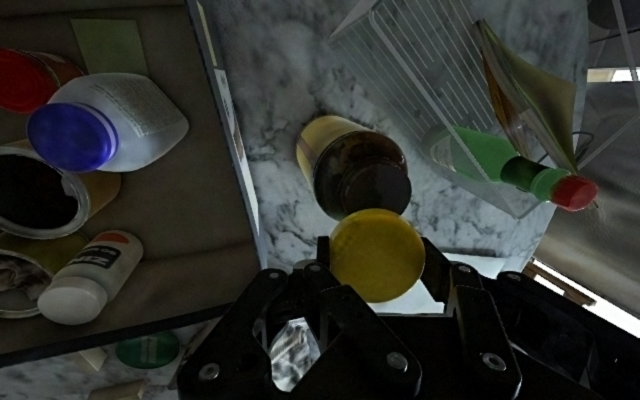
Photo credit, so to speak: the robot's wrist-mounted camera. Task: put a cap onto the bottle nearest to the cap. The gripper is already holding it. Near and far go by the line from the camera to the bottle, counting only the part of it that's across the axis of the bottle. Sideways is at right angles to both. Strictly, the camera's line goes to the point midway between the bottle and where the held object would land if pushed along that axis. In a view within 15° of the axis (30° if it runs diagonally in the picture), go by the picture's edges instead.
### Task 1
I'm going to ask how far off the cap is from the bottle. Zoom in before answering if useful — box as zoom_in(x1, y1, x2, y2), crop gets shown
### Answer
zoom_in(270, 140, 460, 330)
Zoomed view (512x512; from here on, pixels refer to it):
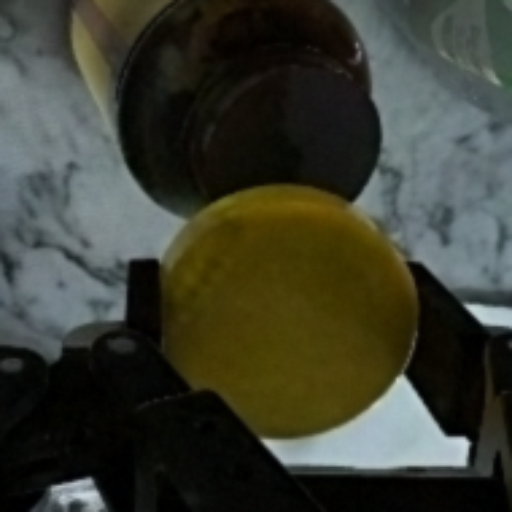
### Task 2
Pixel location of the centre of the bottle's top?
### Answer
[295, 159]
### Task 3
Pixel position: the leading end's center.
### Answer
[274, 299]
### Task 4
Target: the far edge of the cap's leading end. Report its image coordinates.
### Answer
[342, 384]
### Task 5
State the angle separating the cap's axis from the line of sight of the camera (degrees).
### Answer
29.1
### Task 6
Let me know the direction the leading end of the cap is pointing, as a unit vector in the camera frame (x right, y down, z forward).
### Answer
[0.03, -0.28, 0.96]
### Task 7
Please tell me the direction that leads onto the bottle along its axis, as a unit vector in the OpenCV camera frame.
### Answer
[-0.21, -0.41, 0.89]
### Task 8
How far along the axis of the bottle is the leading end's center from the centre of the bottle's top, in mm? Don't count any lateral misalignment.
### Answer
30.5 mm
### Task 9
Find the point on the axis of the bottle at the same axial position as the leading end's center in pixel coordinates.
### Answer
[352, 214]
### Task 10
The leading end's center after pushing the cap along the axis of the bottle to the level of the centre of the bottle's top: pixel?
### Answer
[230, 233]
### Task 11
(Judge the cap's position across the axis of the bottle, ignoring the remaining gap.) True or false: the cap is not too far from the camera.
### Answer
False
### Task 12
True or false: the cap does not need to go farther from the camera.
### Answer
True
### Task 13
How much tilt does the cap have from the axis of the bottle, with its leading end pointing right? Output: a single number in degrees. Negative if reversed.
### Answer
5.1
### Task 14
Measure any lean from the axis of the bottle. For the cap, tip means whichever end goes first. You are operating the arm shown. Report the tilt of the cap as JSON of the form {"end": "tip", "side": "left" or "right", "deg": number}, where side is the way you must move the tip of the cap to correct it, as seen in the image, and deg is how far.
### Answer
{"end": "tip", "side": "left", "deg": 5.1}
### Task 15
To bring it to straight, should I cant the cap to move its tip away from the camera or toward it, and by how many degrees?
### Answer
Tip toward the camera, 14.9°
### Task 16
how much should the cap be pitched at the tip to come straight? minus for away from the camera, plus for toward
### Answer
+14.9°
